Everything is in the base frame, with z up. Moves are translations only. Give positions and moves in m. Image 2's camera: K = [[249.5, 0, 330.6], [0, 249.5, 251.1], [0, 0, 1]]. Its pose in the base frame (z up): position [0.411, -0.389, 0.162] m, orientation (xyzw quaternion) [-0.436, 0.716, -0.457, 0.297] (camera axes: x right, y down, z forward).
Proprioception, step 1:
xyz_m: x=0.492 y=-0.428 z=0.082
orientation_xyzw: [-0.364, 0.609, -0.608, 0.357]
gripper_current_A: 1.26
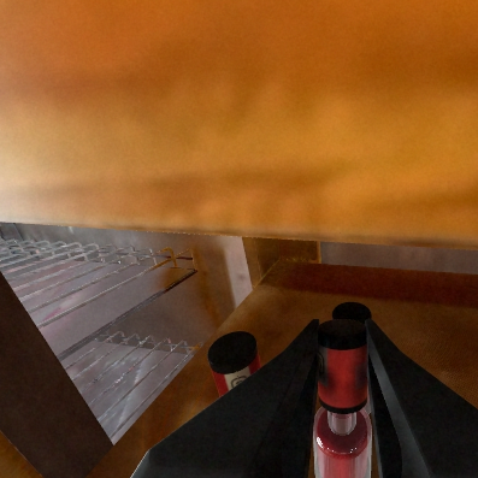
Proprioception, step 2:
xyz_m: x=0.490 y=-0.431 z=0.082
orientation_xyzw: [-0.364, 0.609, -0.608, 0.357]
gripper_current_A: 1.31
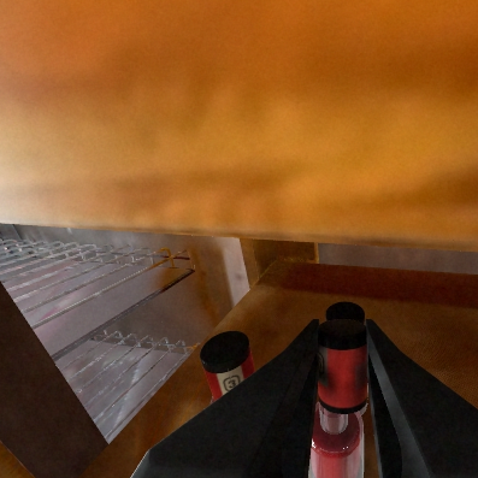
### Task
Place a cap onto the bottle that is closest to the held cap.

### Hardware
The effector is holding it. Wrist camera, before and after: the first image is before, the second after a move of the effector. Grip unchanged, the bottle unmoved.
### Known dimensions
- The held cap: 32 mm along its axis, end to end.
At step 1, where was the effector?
x=0.492 y=-0.428 z=0.082
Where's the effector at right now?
x=0.490 y=-0.431 z=0.082
